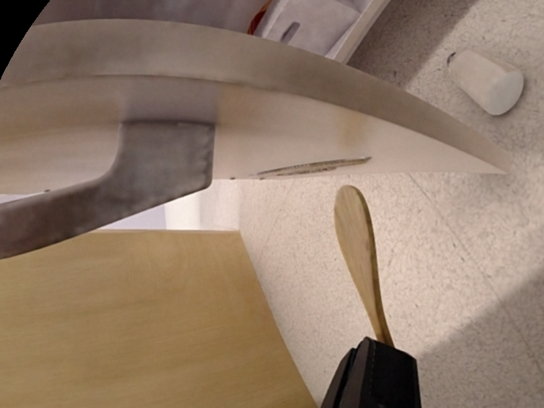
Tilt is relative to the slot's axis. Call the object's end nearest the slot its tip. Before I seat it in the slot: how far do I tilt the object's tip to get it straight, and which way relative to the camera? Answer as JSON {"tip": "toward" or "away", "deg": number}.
{"tip": "toward", "deg": 21}
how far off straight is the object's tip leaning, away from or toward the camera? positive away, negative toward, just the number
+21°
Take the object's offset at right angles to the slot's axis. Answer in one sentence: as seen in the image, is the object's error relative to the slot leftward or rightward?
Its error is rightward.
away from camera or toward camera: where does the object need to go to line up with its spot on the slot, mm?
toward camera, 16.1 mm
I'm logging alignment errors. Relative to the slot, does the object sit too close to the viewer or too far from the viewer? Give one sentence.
It sits too far from the viewer.
